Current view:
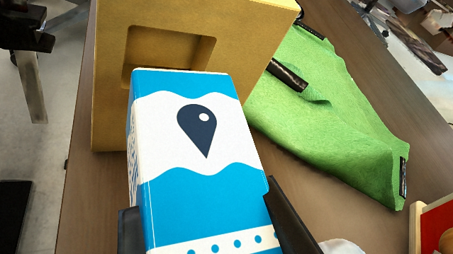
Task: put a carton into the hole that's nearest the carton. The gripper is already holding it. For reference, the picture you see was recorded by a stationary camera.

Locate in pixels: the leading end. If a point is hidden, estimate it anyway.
(175, 99)
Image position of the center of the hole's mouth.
(167, 63)
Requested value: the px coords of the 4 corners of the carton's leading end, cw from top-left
(132, 65), (229, 70), (206, 124), (126, 126)
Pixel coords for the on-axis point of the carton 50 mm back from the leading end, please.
(196, 212)
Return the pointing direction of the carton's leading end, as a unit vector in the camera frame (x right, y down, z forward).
[-0.28, -0.77, 0.58]
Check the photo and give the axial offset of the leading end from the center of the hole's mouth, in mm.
24.5 mm
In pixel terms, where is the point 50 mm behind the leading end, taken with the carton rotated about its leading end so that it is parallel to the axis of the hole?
(196, 212)
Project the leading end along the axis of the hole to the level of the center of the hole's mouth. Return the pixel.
(168, 61)
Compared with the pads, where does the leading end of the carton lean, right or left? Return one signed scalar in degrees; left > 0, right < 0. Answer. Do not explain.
-1
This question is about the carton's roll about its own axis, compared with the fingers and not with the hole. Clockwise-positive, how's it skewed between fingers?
+10°
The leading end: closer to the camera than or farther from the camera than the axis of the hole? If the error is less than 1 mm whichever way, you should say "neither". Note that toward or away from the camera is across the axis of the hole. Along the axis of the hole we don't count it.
Closer
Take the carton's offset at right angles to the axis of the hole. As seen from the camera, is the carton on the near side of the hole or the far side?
near
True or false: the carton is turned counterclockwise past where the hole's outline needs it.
True
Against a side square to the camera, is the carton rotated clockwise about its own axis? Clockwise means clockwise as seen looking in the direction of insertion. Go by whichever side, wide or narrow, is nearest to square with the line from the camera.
Yes
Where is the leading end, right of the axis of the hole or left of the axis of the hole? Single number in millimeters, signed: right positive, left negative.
0.7
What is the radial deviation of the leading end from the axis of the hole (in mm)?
1.7 mm
